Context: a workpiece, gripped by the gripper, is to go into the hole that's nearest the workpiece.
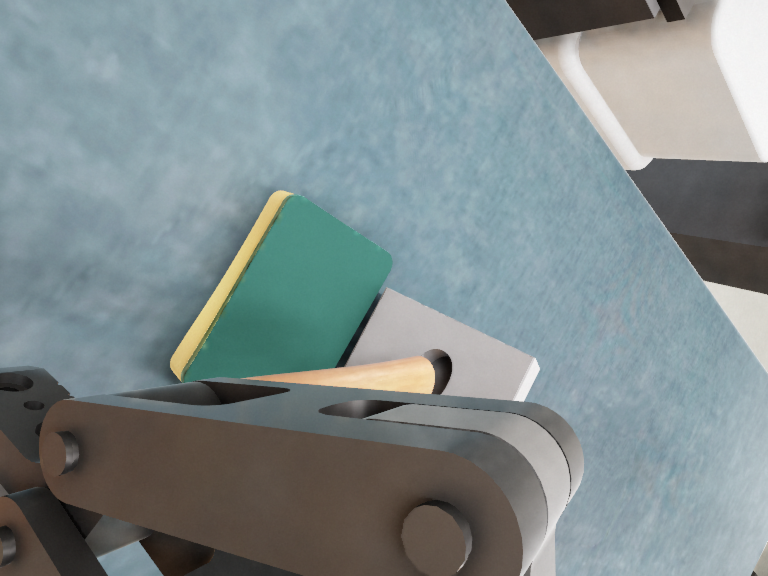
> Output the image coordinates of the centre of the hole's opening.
[429, 375]
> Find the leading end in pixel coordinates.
[415, 383]
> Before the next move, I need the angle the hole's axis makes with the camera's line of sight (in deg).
15.2°
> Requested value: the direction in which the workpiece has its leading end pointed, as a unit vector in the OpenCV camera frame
[0.51, 0.04, 0.86]
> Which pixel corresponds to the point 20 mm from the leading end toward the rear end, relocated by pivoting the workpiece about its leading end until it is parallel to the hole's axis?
[403, 379]
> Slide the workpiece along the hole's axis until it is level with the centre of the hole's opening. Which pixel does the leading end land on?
[428, 388]
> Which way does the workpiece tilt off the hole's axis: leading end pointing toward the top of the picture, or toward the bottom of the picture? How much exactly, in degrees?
up, 11.3°
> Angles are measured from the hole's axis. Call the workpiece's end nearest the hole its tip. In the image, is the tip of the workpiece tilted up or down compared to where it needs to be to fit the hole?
up
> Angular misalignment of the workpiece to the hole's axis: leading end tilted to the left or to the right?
right
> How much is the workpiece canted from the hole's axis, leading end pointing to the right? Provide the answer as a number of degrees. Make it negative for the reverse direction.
12.6
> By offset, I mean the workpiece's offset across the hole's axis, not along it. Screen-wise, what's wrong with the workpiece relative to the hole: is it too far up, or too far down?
It's too far down on the screen.
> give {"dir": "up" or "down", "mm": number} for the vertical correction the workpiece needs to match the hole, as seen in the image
{"dir": "up", "mm": 7}
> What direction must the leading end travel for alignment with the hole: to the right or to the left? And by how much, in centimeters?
right, 0.1 cm
